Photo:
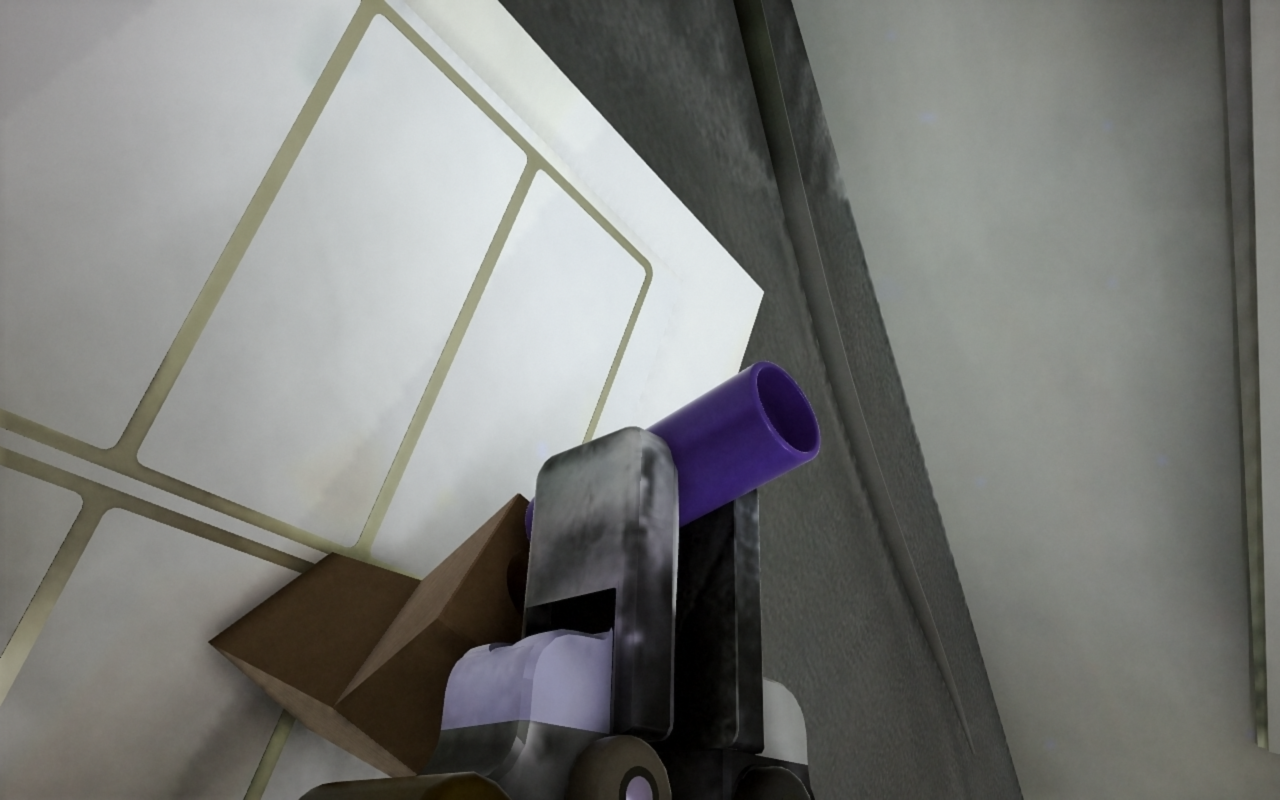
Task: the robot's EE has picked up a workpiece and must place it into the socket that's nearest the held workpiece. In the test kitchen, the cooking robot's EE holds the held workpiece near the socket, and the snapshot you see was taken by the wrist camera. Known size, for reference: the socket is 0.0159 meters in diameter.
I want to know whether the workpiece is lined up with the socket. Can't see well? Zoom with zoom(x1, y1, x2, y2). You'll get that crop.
zoom(440, 260, 980, 800)
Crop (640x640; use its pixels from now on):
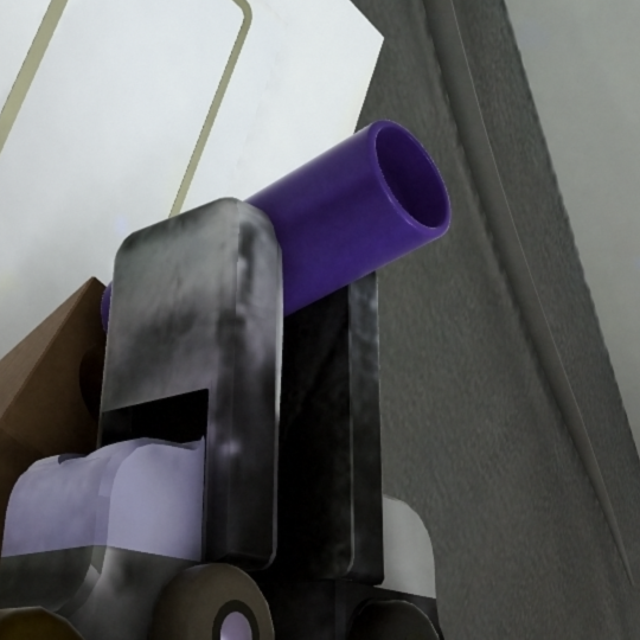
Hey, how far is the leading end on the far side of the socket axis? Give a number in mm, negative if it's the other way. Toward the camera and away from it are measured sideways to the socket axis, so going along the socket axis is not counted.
5.7
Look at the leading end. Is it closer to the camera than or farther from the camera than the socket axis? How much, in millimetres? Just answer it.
Farther, 5.7 mm
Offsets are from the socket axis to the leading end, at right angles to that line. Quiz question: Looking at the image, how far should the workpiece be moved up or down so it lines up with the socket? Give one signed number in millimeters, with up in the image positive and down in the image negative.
-5.8 mm
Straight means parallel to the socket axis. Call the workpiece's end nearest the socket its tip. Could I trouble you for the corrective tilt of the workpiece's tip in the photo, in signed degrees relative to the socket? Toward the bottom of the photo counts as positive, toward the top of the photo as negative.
+8.1°
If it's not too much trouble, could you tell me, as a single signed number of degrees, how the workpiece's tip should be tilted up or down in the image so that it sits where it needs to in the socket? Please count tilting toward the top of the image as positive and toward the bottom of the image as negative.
-8.1°
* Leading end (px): [143, 325]
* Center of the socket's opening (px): [131, 394]
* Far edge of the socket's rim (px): [161, 367]
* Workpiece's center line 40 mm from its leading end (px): [382, 192]
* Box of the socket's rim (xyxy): [79, 339, 180, 452]
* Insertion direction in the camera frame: [-0.65, 0.58, 0.50]
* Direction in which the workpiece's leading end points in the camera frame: [-0.71, 0.45, 0.54]
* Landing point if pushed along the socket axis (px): [126, 340]
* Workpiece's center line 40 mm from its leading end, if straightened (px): [358, 146]
